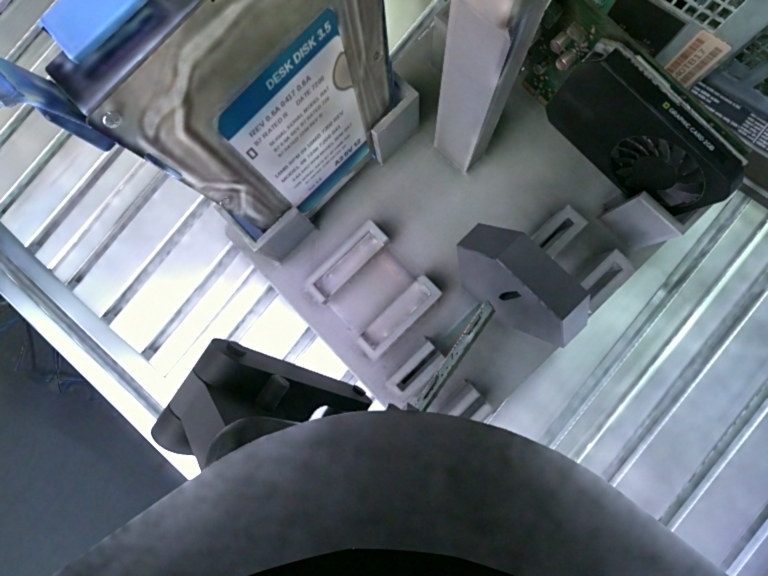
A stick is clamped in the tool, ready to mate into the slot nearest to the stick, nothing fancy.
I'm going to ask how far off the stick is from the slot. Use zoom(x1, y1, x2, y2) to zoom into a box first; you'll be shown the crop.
zoom(350, 240, 580, 470)
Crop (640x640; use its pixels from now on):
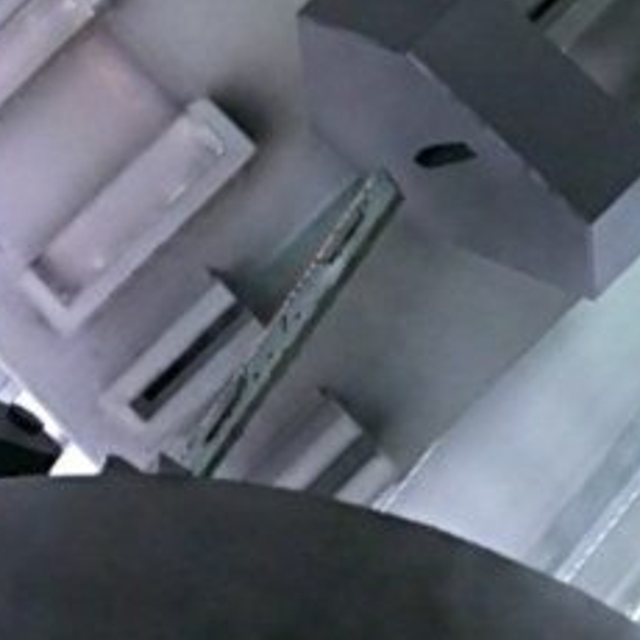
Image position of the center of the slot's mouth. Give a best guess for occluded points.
[439, 155]
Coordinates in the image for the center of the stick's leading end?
[391, 179]
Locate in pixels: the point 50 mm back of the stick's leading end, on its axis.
[221, 425]
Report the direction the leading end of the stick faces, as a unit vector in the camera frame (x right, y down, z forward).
[0.52, -0.84, -0.19]
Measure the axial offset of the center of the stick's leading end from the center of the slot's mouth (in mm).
8 mm
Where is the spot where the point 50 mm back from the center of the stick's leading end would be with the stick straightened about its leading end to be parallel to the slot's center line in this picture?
[167, 400]
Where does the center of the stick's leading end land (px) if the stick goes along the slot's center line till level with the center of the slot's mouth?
[427, 144]
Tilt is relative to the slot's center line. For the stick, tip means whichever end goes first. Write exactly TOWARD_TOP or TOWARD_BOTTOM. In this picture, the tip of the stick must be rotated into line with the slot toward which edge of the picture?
TOWARD_BOTTOM
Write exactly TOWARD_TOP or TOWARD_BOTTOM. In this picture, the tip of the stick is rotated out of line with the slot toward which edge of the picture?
TOWARD_TOP
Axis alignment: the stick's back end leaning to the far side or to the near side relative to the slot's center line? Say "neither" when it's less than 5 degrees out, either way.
Far side
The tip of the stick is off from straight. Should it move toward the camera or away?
away
